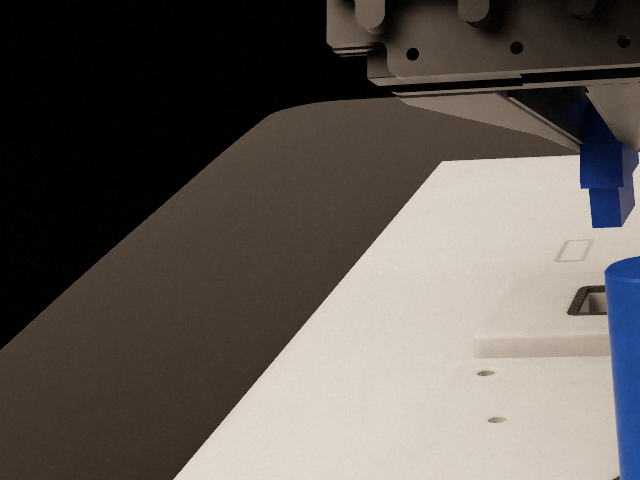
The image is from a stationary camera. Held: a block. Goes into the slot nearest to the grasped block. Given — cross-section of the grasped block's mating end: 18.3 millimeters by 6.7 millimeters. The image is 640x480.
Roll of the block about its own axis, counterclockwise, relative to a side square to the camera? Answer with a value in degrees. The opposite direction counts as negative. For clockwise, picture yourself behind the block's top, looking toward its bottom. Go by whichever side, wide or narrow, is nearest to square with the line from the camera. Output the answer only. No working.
-11

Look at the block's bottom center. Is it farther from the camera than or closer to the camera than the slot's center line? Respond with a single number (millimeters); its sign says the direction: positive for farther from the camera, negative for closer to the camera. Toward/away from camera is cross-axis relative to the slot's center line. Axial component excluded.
-8

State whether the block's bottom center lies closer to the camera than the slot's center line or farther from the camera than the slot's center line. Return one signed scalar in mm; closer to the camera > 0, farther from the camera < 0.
+8

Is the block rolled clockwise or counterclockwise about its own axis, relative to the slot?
Clockwise
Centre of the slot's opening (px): (597, 299)
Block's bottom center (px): (614, 216)
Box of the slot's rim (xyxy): [575, 287, 619, 312]
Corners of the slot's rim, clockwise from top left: (587, 288), (619, 287), (608, 311), (575, 312)
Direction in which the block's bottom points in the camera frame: [0.12, 0.96, 0.26]
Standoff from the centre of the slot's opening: 22 mm
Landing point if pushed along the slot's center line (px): (620, 308)
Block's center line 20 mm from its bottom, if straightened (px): (607, 130)
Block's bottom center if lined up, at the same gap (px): (590, 209)
